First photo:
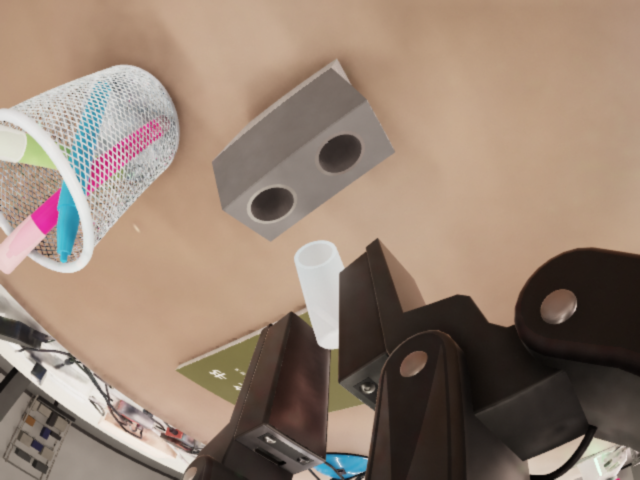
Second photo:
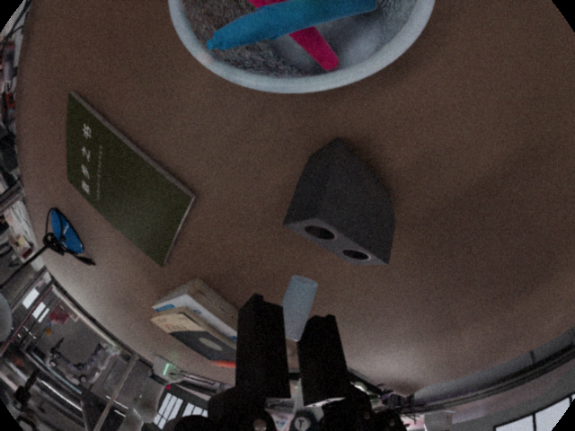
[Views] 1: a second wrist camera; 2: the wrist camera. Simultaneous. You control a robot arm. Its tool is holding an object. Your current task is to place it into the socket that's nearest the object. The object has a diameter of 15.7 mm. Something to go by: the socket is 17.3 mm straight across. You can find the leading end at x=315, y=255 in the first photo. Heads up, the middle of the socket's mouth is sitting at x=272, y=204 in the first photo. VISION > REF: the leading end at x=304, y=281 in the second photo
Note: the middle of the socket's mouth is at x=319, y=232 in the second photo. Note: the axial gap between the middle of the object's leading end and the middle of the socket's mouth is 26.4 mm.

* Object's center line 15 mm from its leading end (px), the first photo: x=327, y=290
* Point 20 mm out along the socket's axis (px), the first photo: x=287, y=242
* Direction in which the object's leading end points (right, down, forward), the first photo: [-0.26, -0.73, 0.63]
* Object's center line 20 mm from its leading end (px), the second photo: x=292, y=315
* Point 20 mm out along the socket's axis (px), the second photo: x=308, y=267
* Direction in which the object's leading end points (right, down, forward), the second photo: [0.33, -0.82, 0.46]
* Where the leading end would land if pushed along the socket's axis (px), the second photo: x=318, y=237
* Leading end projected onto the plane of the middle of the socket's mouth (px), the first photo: x=292, y=205

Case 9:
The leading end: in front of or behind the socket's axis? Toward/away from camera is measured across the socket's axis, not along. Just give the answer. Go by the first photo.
Behind

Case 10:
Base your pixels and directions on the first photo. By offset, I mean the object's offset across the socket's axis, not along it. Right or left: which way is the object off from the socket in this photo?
It's off to the right.
